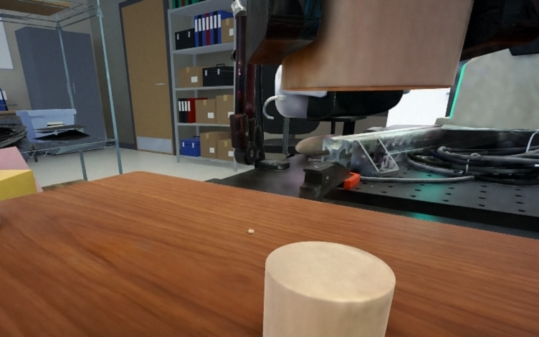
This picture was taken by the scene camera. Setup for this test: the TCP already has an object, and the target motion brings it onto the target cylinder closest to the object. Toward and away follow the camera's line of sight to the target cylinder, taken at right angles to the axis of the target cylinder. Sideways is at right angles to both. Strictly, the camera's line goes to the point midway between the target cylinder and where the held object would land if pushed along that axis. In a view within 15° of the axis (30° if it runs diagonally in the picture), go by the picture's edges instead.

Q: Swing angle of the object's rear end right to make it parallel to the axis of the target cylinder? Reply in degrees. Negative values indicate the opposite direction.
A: -1

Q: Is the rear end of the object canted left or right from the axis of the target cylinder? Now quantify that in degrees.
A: 1° right

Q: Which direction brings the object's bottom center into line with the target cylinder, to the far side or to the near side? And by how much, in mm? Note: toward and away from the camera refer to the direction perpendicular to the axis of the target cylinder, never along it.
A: 2.2 mm to the far side

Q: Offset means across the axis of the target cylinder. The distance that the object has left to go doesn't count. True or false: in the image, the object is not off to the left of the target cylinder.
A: True

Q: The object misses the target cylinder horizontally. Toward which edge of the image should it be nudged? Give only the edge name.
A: left

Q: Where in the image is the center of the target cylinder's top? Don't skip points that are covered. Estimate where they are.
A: (327, 265)

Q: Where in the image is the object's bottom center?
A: (359, 89)

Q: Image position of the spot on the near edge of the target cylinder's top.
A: (322, 298)

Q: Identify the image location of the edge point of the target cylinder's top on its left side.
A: (266, 256)

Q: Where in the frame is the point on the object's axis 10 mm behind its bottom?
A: (368, 26)

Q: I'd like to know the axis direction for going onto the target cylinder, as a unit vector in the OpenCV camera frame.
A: [0.03, 0.93, 0.37]

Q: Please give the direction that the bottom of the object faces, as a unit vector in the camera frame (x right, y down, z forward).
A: [0.01, 0.93, 0.37]

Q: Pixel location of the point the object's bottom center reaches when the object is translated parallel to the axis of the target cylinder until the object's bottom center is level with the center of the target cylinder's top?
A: (336, 271)

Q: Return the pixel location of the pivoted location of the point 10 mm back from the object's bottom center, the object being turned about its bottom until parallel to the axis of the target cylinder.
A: (367, 26)
